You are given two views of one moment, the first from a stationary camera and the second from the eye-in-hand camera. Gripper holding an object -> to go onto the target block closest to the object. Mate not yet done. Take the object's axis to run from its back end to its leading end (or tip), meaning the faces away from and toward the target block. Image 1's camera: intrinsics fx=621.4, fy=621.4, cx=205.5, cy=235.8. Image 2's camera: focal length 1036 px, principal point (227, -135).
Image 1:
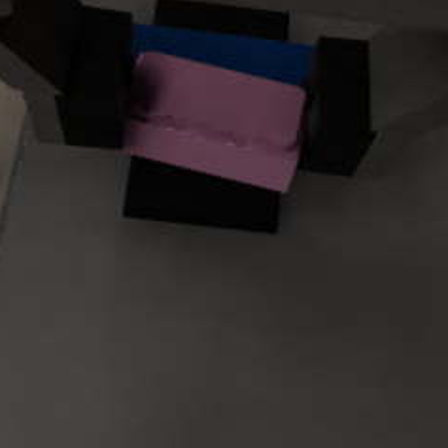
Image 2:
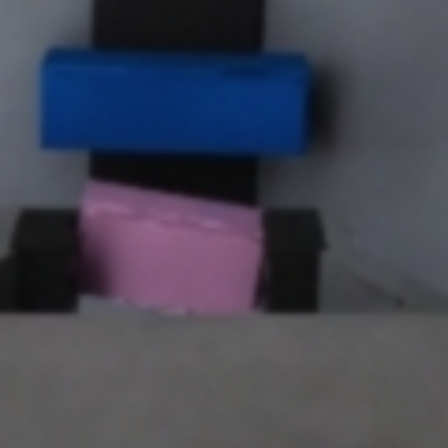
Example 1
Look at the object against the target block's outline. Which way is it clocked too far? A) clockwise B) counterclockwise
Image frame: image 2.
A
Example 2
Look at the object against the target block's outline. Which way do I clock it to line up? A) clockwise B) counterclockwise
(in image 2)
B
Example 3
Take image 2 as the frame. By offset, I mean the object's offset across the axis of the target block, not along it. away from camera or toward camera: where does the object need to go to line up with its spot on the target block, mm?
toward camera, 21 mm
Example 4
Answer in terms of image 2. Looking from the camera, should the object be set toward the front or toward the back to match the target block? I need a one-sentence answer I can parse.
It should be set toward the front.
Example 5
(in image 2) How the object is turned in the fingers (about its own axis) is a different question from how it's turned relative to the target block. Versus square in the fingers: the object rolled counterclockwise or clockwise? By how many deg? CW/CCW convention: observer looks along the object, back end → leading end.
10° clockwise
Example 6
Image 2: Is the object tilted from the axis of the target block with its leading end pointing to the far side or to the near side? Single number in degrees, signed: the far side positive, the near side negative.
+7
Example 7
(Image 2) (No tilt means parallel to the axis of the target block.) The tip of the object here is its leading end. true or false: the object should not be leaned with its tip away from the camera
true
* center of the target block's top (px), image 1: (219, 59)
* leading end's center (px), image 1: (210, 138)
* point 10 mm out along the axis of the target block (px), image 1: (223, 26)
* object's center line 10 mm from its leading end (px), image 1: (216, 102)
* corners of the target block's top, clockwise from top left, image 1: (113, 18), (330, 45), (328, 101), (102, 73)
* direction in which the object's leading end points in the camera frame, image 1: [-0.09, 0.49, 0.87]
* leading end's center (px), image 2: (170, 239)
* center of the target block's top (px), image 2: (175, 115)
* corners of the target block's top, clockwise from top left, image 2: (44, 73), (306, 80), (302, 155), (43, 149)
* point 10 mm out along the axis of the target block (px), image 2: (173, 138)
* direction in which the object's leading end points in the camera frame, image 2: [-0.04, -0.03, 1.00]
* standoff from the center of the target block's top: 4 mm
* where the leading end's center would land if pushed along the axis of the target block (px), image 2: (171, 228)
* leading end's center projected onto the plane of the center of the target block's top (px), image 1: (209, 149)
